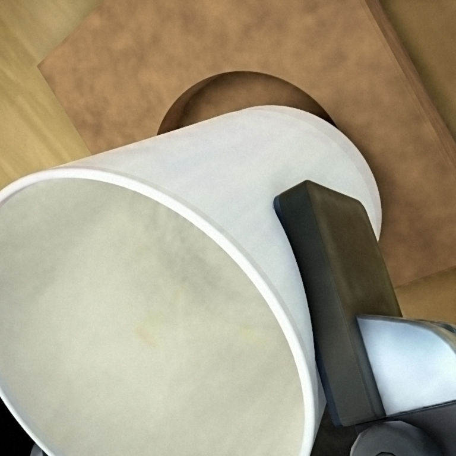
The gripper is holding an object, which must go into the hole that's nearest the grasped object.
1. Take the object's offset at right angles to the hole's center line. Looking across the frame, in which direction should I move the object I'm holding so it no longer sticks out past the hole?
To the left.
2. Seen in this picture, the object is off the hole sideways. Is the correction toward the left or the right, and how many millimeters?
Toward the left, 12 mm
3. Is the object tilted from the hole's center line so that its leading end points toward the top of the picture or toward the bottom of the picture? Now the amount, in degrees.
1° up
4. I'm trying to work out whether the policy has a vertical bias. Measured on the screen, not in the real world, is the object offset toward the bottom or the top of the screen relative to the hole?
Bottom
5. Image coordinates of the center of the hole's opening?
(245, 183)
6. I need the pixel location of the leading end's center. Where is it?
(276, 209)
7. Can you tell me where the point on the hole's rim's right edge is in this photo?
(353, 197)
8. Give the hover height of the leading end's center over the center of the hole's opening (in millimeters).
3
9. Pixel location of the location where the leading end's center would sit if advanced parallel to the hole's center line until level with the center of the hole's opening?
(279, 205)
